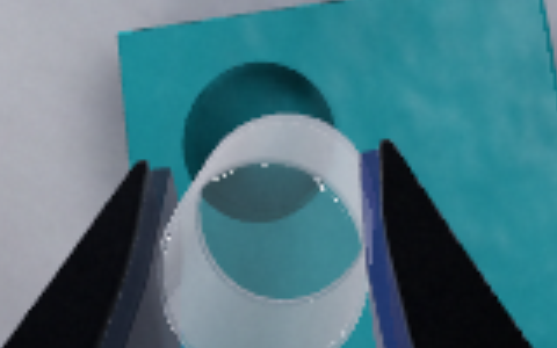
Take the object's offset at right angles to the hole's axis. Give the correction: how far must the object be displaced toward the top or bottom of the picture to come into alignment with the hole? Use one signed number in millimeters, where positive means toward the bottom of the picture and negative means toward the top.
-4 mm

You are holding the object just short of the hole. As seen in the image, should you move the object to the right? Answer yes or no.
No

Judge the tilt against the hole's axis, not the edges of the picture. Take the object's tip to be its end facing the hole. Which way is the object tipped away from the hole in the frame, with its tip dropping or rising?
rising

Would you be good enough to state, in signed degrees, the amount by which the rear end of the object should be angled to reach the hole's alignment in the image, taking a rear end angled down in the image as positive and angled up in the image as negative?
-2.7°

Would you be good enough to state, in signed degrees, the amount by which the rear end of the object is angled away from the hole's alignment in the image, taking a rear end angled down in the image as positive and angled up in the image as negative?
+2.7°
